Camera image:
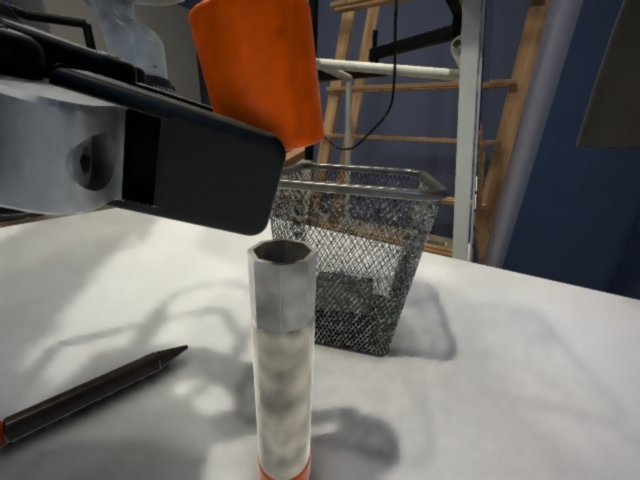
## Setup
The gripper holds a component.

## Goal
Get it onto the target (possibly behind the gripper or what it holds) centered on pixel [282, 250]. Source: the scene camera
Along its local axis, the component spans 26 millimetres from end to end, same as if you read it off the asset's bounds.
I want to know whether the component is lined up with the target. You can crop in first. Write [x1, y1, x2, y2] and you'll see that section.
[50, 0, 420, 370]
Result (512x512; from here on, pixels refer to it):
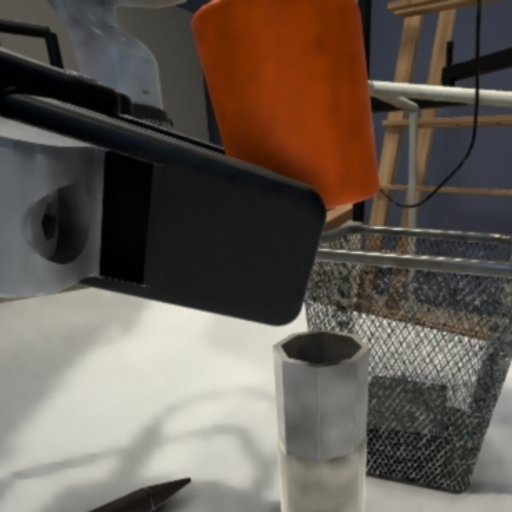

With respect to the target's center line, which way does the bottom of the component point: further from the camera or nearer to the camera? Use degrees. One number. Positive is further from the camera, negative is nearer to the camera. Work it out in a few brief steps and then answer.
If it were straight, the component would be seen about 88° from end-on
It's seen about 83° from end-on
Its upper end leans 88 - 83 = 5° nearer to the camera, so its bottom points further from the camera
Answer: 5

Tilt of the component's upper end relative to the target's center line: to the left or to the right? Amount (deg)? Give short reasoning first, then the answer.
Bottom at (312, 202)
20 mm back along its center line: (286, 67)
If it were straight, that would be at (310, 69)
The difference has a component of 23.7 px to the left
At about 6.54 px/mm, that's 23.7 / 6.54 = 3.6 mm
Its upper end leans asin(3.6 / 20) = 10° that way, so its bottom points to the right
Answer: Left, 10°
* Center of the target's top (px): (321, 346)
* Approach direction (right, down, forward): [-0.04, 0.94, 0.35]
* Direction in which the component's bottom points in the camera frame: [0.12, 0.89, 0.44]
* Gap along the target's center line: 27.4 mm
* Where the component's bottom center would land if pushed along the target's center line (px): (313, 345)
